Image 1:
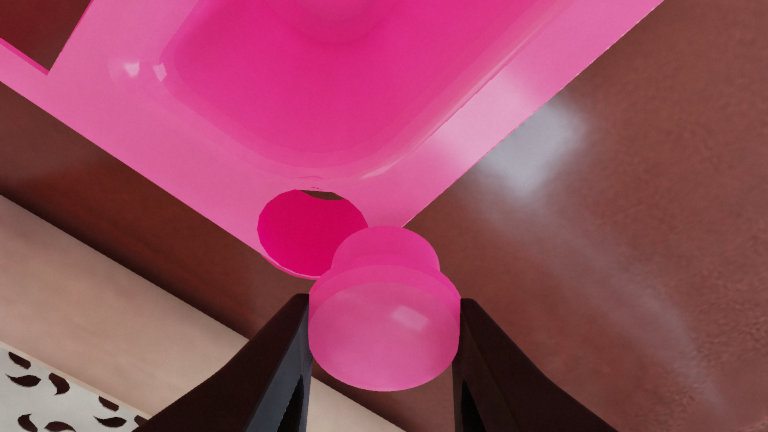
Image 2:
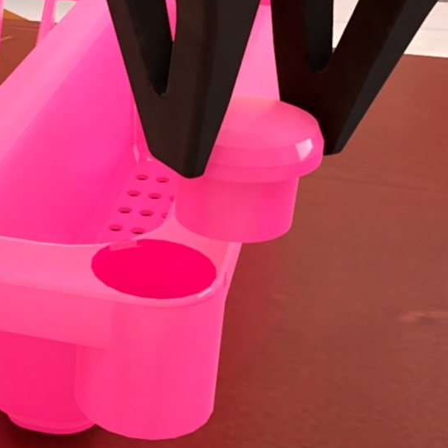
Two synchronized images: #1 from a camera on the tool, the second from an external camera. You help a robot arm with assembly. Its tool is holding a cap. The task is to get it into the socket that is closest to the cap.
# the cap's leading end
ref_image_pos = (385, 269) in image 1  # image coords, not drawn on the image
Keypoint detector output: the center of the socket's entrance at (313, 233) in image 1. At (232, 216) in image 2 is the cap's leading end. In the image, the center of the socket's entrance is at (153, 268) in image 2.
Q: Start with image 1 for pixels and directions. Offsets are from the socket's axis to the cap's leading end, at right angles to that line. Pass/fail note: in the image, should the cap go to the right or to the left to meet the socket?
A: To the left
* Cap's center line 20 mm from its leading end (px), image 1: (383, 340)
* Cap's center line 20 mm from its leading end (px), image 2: (242, 120)
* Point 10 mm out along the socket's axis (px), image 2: (156, 222)
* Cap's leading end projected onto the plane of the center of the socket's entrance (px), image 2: (228, 257)
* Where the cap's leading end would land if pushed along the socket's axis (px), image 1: (386, 242)

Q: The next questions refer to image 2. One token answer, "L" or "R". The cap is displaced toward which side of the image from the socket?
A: R

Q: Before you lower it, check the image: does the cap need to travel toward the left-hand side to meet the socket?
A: Yes
